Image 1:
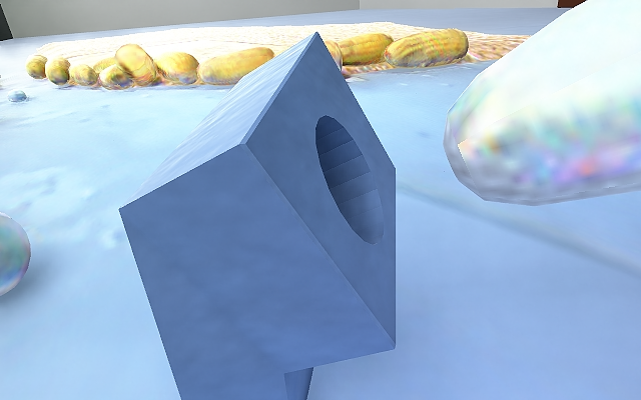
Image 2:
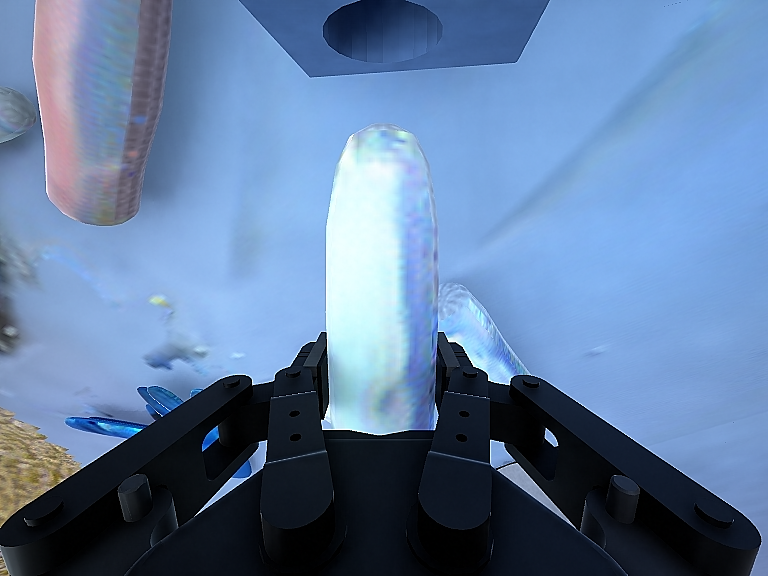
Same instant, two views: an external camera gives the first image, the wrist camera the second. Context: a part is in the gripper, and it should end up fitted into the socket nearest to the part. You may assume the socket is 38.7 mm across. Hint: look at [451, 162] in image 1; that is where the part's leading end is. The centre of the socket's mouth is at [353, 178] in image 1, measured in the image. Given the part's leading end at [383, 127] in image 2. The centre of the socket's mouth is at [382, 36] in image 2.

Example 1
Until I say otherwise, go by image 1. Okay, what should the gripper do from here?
Shift the part 6.0 mm up in the image and 2.2 mm towards the camera. Then slide it straight in.
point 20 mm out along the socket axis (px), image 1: [419, 150]
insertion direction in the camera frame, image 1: [-0.84, 0.35, 0.41]
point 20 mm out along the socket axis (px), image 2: [383, 103]
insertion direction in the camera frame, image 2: [-0.01, -0.98, -0.22]
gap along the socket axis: 26.0 mm
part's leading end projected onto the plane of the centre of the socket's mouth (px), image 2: [382, 46]
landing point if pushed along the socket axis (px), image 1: [363, 197]
